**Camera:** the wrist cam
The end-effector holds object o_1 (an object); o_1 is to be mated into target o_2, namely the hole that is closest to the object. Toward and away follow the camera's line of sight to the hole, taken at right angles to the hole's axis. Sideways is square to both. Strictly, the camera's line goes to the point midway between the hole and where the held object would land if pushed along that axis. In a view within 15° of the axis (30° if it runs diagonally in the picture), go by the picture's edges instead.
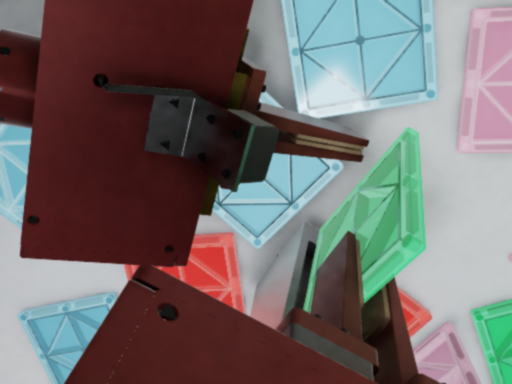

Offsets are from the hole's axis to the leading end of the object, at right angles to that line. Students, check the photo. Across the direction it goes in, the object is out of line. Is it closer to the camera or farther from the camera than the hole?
Closer
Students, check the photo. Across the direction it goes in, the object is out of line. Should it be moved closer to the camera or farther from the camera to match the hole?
Farther
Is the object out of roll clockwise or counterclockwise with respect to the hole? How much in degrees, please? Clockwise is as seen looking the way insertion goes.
Counterclockwise, 1°
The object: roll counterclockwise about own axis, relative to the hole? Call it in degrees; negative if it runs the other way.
+1
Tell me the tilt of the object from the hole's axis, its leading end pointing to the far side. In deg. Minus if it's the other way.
+4
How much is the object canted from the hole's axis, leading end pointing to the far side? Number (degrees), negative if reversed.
+4
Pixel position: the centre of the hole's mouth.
(305, 292)
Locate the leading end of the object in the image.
(314, 283)
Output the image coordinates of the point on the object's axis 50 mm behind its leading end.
(377, 217)
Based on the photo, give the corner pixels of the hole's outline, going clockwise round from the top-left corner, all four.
(308, 240), (321, 247), (301, 360), (284, 350)
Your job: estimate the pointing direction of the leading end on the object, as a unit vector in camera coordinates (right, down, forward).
[-0.43, 0.65, 0.62]
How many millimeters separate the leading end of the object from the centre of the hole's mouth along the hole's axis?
11.9 mm
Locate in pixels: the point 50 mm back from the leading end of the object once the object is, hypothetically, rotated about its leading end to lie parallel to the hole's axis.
(377, 212)
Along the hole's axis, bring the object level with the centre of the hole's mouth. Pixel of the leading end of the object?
(301, 297)
